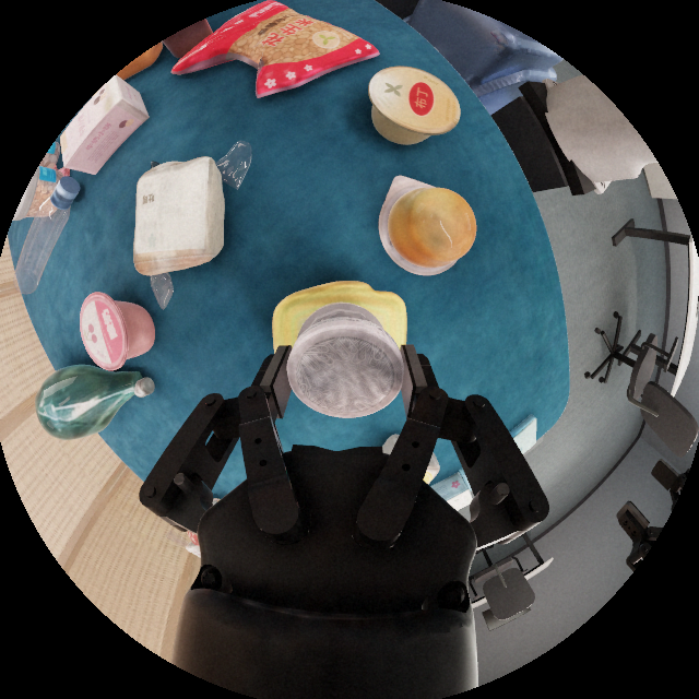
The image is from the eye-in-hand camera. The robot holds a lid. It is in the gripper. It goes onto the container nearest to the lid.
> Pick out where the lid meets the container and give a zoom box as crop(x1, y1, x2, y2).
crop(270, 280, 450, 460)
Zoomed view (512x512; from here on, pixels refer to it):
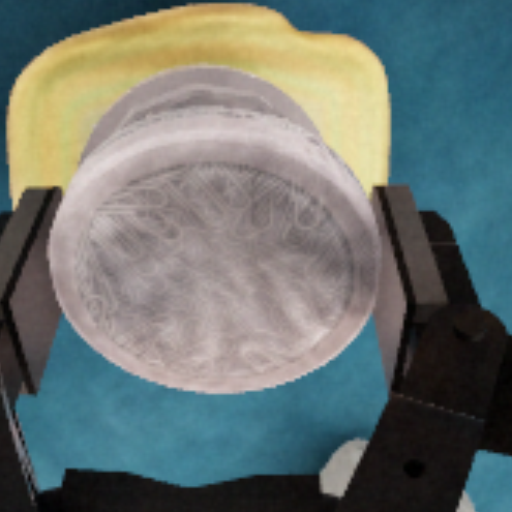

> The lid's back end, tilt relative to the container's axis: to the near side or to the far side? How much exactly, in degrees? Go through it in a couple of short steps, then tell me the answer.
If it were straight, the lid would be seen about 25° from end-on
It's seen about 37° from end-on
Its back end leans 37 - 25 = 12° to the far side, so its leading end points to the near side
Final answer: 12° to the far side

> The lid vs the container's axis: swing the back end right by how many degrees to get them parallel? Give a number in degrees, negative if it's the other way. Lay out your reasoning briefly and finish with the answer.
Leading end at (216, 251)
10 mm back along its center line: (213, 284)
If it were straight, that would be at (221, 274)
The difference has a component of 9.6 px left
At about 5.5 px/mm, that's 9.6 / 5.5 = 1.7 mm
Its back end leans asin(1.7 / 10) = 10° that way, so its leading end points right
Final answer: 10

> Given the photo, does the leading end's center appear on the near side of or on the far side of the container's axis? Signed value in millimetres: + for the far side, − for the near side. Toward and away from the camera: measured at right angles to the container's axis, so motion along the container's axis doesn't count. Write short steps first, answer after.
Leading end at (216, 251), container at (208, 210)
Gap along the axis ≈ 24.4 mm
Pushed straight on, it lands at (206, 207)
Its miss has a component of 3.9 px to the near side
Scale that way ≈ 4.12 px/mm
Offset = 3.9 / 4.12 = 0.9 mm
Final answer: -0.9

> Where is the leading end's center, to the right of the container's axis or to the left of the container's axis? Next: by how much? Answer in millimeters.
0.4 mm left

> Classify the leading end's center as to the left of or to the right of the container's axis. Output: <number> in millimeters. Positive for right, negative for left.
-0.4
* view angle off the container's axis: 22°
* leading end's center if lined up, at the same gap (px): (219, 255)
